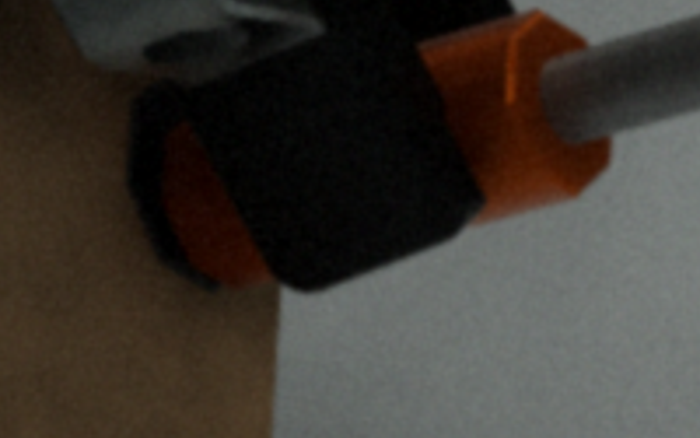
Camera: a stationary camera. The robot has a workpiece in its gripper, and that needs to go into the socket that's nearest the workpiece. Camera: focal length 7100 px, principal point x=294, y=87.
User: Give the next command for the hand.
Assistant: Move the workpiece 2.2 mm toward the top of the picture and 1.1 mm to the far side. Then slide it straight in.
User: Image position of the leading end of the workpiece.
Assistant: x=210, y=201
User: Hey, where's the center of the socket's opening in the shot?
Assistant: x=192, y=180
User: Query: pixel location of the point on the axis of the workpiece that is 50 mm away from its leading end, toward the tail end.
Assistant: x=658, y=74
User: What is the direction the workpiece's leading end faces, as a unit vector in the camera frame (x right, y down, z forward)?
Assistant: [-0.79, 0.23, 0.57]
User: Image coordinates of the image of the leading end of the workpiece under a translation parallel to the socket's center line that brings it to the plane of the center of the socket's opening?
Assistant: x=190, y=205
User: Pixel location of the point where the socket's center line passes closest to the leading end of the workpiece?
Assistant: x=211, y=176
